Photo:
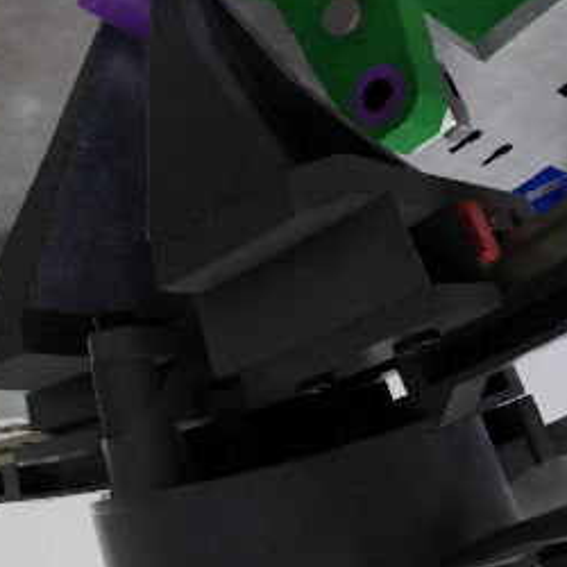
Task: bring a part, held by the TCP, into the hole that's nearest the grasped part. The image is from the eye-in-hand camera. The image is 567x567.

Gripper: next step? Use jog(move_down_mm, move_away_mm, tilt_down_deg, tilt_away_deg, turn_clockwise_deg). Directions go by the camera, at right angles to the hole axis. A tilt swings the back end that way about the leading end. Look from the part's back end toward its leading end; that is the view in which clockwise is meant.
jog(-5.5, 2.7, 2, 1, 0)

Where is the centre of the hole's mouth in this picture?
x=377, y=95

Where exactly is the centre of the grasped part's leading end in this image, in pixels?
x=304, y=85

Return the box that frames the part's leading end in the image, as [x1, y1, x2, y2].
[294, 72, 314, 97]

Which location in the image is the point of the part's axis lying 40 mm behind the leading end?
x=184, y=23

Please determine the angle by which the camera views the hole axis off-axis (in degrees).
41.1 degrees

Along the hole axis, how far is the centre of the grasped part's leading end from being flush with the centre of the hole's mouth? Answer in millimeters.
29.6 mm

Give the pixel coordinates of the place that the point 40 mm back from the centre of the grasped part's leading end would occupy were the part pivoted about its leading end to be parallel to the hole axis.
x=178, y=28

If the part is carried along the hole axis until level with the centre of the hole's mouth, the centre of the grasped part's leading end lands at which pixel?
x=375, y=115
